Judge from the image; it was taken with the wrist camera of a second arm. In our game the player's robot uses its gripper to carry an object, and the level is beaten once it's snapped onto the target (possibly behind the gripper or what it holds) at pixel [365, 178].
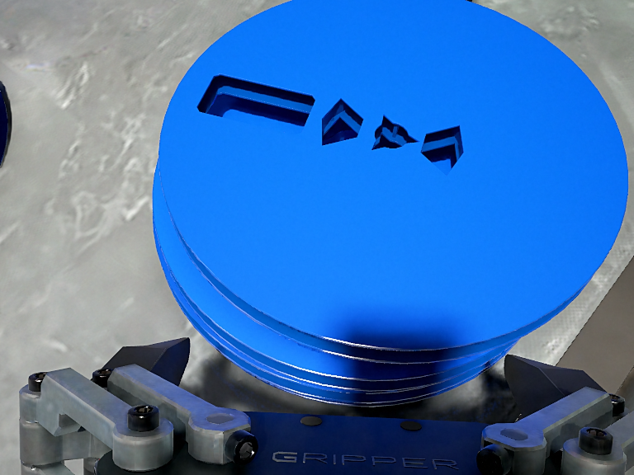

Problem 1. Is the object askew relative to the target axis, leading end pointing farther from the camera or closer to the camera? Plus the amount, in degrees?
Closer, 0.5 degrees
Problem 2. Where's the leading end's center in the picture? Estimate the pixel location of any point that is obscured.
(388, 154)
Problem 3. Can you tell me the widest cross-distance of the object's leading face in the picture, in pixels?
454 px
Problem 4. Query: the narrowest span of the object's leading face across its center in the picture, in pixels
353 px
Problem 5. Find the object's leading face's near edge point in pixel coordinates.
(360, 361)
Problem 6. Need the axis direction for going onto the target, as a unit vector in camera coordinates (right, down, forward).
[-0.02, 0.53, 0.85]
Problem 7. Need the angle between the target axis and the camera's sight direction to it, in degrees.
37.4 degrees
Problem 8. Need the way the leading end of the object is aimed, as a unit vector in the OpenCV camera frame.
[-0.01, 0.54, 0.84]
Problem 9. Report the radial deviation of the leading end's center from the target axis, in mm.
8.0 mm
